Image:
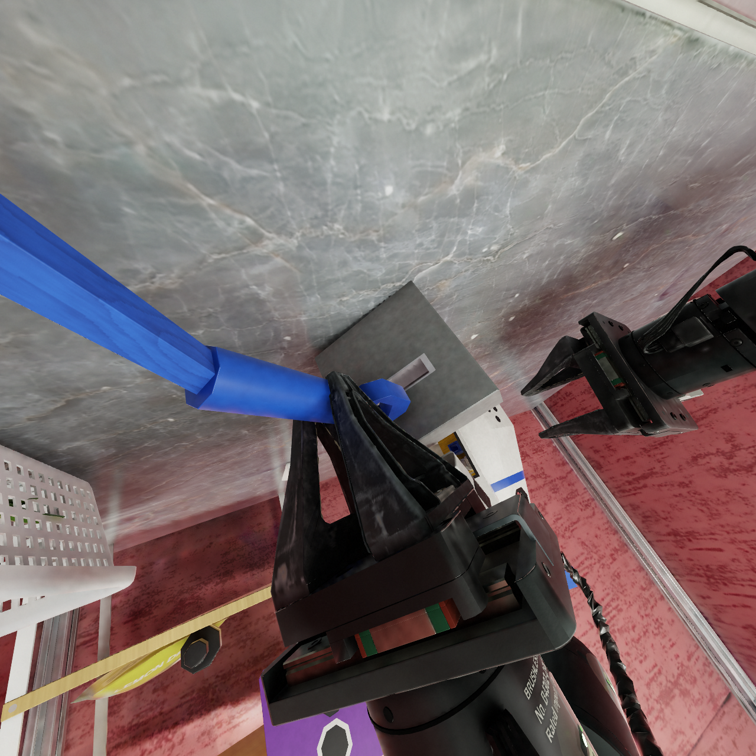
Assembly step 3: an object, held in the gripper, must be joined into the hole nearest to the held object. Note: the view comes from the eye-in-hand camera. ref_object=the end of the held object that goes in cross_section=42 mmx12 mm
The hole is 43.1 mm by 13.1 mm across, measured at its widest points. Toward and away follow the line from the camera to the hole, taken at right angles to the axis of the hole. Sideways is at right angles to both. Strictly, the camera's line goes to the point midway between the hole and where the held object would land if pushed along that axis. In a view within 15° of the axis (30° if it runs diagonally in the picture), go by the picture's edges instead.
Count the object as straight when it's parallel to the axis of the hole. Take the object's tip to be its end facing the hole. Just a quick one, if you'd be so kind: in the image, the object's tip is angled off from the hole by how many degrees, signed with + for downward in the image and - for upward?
-6°
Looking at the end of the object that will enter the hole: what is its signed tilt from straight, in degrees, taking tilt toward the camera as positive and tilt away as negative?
3°
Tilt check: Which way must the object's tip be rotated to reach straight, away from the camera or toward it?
The tip must be rotated 3° away from the camera.
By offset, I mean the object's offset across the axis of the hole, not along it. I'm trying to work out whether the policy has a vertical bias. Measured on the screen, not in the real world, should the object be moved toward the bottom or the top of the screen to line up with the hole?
Top
